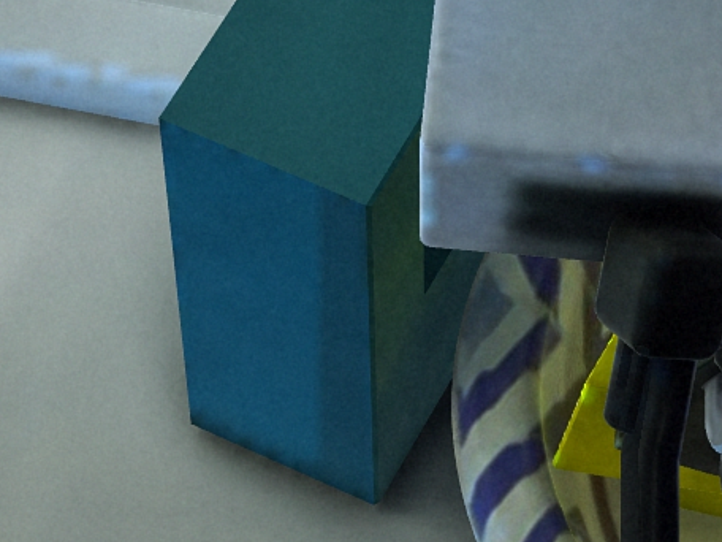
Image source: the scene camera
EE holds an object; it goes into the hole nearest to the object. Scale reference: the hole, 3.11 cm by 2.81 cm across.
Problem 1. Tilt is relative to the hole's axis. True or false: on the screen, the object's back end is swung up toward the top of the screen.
False
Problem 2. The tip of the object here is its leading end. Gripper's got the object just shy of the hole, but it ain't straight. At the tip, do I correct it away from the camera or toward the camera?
Away
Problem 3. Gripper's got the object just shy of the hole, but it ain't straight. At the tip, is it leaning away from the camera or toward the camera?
Toward
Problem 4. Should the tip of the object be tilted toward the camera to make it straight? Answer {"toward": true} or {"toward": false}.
{"toward": false}
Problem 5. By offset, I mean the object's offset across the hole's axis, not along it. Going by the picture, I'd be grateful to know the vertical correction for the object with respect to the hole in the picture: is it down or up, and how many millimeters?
Up, 17.3 mm
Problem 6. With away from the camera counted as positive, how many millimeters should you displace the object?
13.5 mm
